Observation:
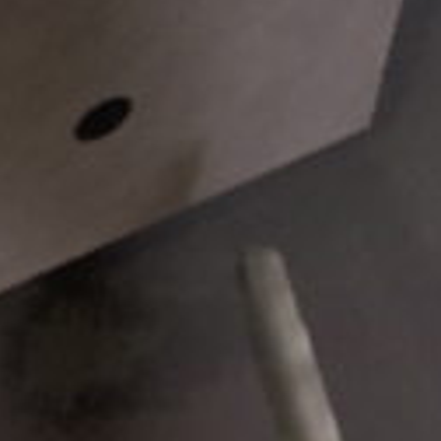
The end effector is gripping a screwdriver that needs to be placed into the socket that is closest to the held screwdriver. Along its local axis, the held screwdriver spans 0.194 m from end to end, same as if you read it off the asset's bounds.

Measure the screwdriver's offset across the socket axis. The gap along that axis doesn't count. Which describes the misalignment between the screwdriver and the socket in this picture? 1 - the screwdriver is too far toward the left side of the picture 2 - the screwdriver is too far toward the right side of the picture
2
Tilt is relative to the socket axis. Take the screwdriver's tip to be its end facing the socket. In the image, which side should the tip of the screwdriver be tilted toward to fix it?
Left
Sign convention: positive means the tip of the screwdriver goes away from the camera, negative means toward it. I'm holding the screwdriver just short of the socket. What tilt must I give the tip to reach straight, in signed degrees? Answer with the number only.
-24.0
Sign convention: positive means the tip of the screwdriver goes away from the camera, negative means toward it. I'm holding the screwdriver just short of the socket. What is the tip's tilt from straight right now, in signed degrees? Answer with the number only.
24.0
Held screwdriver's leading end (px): [253, 258]
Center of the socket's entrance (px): [103, 119]
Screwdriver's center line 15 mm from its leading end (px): [293, 387]
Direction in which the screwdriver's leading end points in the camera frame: [-0.18, -0.51, 0.84]
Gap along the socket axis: 18.2 mm
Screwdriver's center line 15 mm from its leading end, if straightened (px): [351, 404]
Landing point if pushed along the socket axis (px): [144, 95]
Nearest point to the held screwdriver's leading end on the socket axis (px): [211, 283]
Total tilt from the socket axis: 26.6°
